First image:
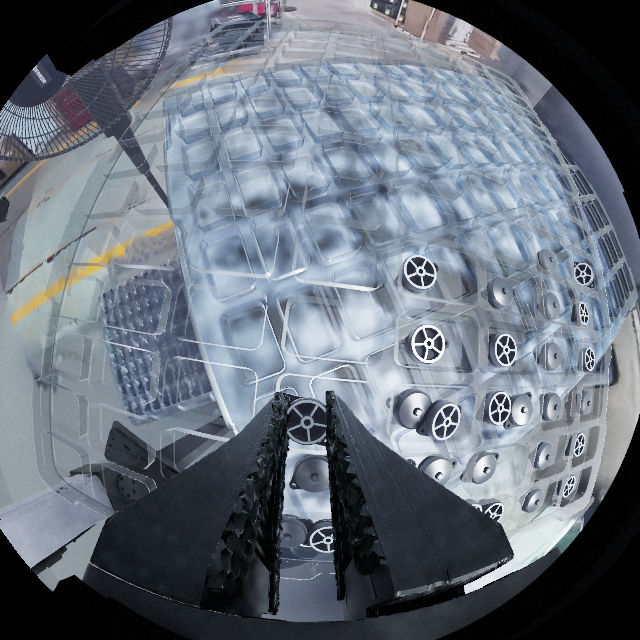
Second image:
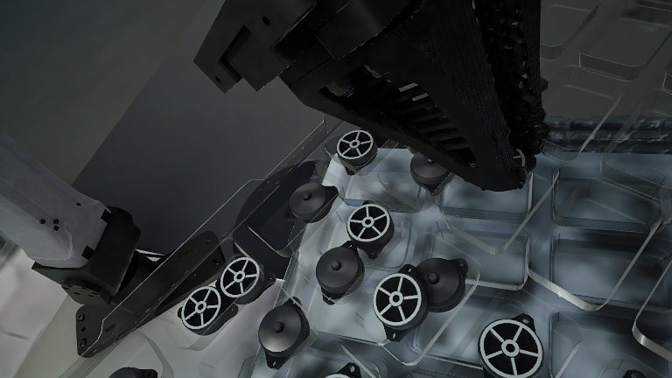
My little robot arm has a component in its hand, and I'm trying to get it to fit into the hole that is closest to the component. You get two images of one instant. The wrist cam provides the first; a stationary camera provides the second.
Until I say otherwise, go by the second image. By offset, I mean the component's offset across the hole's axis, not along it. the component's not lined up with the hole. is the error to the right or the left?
to the left

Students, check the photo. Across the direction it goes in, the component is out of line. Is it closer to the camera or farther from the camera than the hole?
Farther
